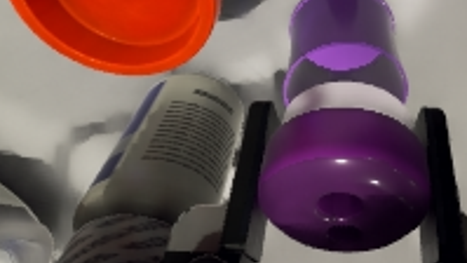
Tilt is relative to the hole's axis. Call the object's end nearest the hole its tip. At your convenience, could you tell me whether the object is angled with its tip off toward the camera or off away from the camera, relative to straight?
Toward
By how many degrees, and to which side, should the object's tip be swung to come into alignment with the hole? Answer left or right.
5 degrees, left
